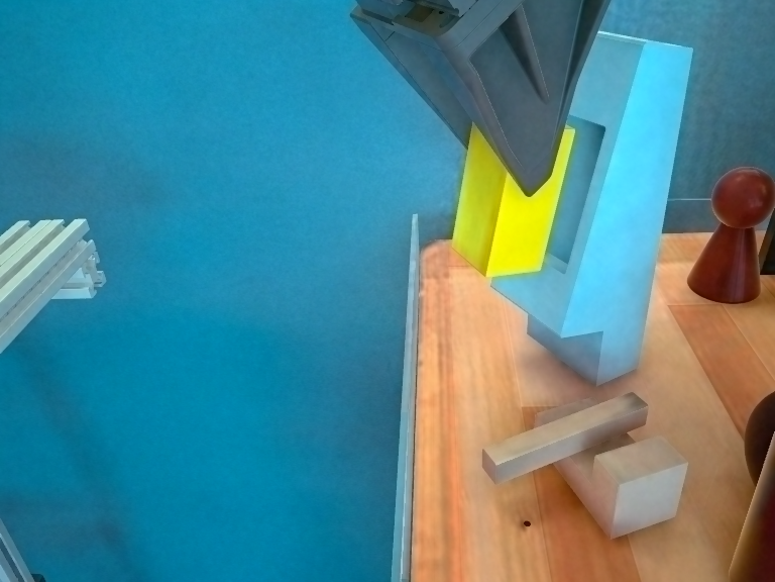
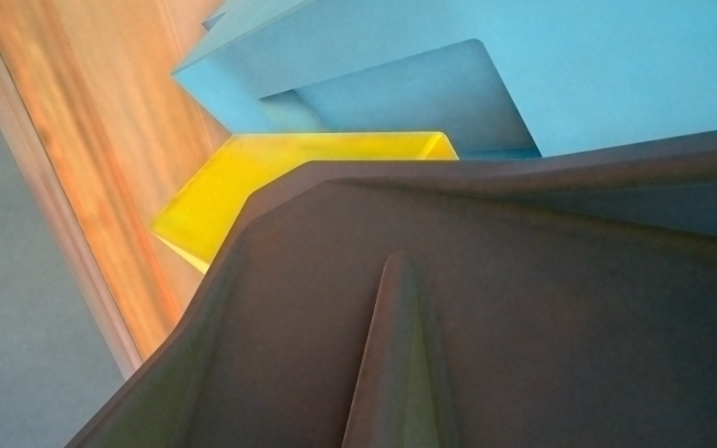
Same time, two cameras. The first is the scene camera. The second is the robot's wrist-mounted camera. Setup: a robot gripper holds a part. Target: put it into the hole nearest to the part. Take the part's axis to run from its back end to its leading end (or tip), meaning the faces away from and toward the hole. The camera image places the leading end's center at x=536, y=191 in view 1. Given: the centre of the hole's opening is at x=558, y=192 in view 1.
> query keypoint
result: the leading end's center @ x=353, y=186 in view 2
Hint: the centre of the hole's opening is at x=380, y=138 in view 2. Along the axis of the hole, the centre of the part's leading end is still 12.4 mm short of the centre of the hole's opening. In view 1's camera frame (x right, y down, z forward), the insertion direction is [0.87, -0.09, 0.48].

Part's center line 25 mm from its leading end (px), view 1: x=485, y=194
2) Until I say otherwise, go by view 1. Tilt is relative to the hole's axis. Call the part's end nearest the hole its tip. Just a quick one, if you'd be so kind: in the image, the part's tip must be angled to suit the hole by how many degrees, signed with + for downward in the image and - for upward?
+2°
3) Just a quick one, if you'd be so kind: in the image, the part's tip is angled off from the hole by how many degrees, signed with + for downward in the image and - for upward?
-2°
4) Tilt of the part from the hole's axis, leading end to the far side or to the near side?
Near side
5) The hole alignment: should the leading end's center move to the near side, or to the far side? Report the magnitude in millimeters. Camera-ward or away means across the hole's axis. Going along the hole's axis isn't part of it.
Far side, 0.4 mm
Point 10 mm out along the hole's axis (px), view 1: x=540, y=192
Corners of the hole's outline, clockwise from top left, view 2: x=252, y=100, x=479, y=36, x=560, y=191, x=334, y=185
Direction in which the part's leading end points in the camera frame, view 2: [0.56, -0.76, 0.33]
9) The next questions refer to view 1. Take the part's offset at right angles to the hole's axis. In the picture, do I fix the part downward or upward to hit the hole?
Fix it downward in the picture.
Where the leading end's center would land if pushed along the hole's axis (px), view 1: x=559, y=190
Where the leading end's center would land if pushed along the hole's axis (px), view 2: x=383, y=138
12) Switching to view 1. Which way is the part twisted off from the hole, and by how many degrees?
Clockwise, 2°
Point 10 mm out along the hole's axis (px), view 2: x=356, y=176
